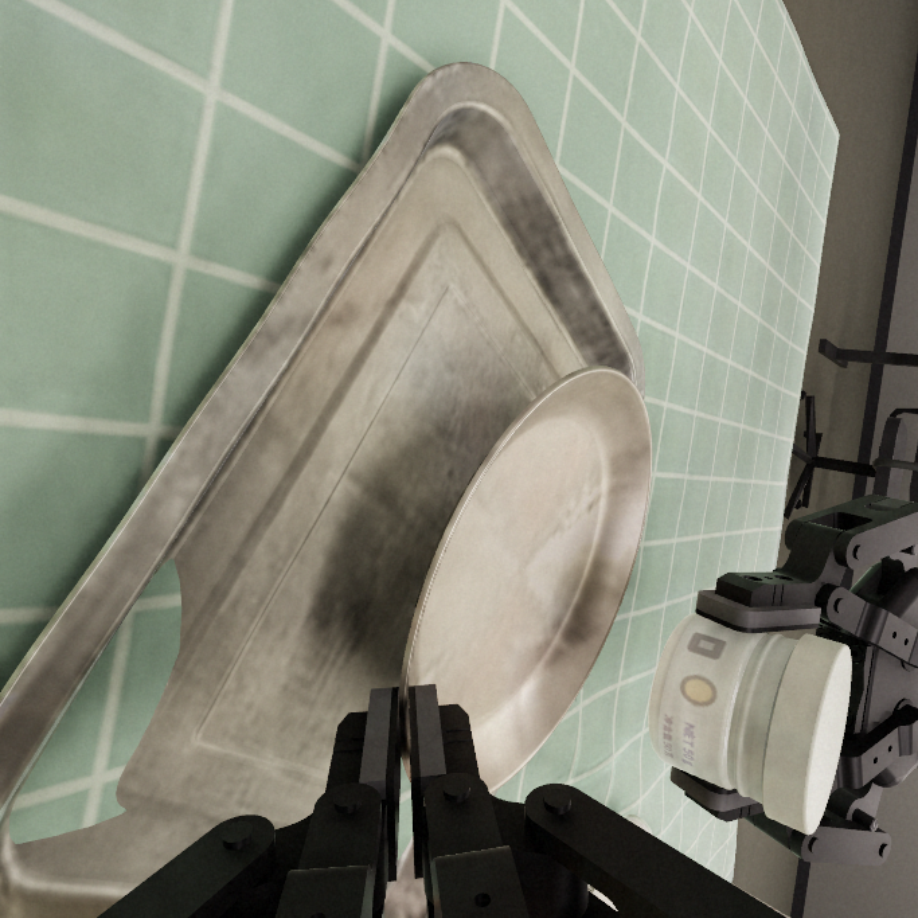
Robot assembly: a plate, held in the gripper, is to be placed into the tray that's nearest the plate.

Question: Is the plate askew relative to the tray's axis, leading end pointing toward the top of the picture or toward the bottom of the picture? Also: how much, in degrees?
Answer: up, 7 degrees

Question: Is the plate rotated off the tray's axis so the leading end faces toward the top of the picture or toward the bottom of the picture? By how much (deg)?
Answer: up, 7 degrees

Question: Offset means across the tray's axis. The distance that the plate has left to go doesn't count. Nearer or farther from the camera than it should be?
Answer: farther

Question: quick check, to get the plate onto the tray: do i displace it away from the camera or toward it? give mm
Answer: toward the camera, 24 mm

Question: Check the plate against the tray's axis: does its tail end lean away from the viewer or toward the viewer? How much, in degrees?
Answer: away, 5 degrees

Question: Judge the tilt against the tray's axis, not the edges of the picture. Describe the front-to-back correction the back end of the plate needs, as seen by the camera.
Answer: Leaning toward the camera
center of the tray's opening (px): [441, 545]
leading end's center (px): [522, 568]
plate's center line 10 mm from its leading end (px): [548, 580]
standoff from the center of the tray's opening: 16 mm
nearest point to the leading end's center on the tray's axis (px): [482, 557]
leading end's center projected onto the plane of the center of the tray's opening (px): [482, 556]
